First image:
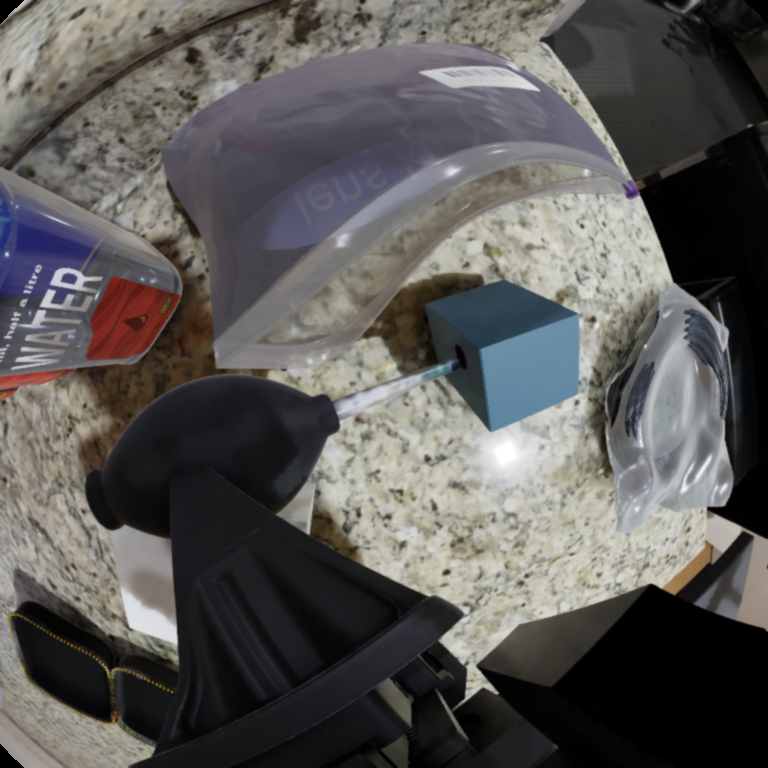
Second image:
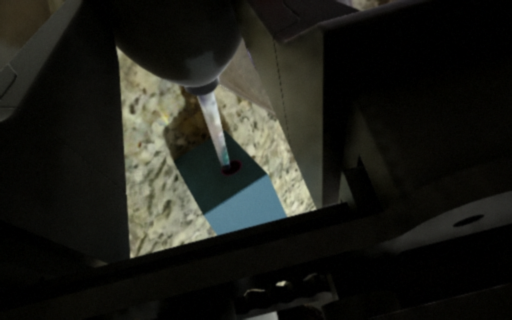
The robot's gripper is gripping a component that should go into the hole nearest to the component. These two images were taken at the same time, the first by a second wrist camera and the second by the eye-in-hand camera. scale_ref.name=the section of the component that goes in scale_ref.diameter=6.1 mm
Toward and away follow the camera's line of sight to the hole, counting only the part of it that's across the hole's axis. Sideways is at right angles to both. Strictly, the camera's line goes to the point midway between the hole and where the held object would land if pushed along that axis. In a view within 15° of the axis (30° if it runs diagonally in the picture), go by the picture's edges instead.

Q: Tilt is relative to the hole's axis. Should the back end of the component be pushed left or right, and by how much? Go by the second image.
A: Left, 8°

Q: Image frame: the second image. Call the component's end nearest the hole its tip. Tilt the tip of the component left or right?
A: Right

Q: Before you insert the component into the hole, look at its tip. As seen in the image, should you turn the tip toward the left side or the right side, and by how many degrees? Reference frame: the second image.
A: The right side, 8 degrees

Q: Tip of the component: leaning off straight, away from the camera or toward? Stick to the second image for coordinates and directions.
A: Away

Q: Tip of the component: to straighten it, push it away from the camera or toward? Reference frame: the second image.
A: Toward

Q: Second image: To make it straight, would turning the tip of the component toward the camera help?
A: Yes

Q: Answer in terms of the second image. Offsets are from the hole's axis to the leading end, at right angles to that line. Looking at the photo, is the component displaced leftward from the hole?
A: Yes

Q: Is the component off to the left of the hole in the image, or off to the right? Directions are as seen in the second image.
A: It's off to the left.
